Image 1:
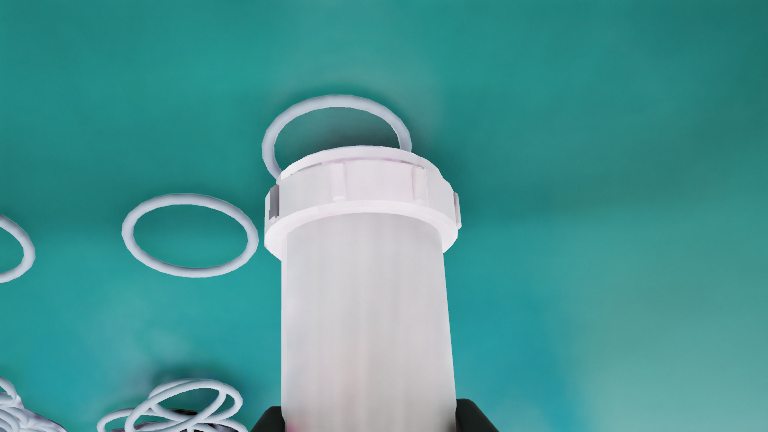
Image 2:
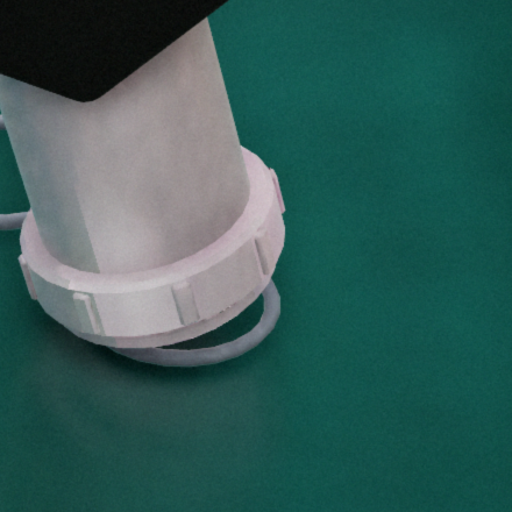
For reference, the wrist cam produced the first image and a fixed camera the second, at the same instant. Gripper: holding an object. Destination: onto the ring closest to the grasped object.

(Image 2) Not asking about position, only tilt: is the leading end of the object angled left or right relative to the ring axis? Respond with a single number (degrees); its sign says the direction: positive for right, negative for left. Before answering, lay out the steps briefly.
Leading end at (165, 280)
20 mm back along its center line: (125, 139)
If it were straight, that would be at (171, 135)
The difference has a component of 46.6 px left
At about 8.93 px/mm, that's 46.6 / 8.93 = 5.2 mm
Its back end leans asin(5.2 / 20) = 15° that way, so its leading end points right
Answer: 15
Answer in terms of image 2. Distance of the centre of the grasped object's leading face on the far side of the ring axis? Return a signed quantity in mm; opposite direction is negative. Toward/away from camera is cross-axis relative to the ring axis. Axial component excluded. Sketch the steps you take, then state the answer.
Image 2: leading end at (165, 280), ring at (178, 295)
Image 1: leading end at (359, 183), ring at (337, 155)
Let g be the gap along the axis, d the offset away from image 2's camera, and s the offset to the right in image 2
s ≈ -1.6 mm
In image 2 it looks 1.6 mm out along the axis: 0.81 g + 0.59 d = 1.6
In image 1 it looks 3.3 mm across the axis (right is positive): -1.0 d + 0.07 s = 3.3
Solving: g = 4.5 mm, d = -3.4 mm
Answer: -3.4
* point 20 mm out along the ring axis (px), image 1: (341, 256)
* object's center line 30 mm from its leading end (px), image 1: (367, 370)
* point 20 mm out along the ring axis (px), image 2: (184, 152)
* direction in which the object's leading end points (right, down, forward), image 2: [0.25, 0.75, 0.61]
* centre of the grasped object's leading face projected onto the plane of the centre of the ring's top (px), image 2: (164, 311)
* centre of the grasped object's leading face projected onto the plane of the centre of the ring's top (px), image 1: (357, 162)
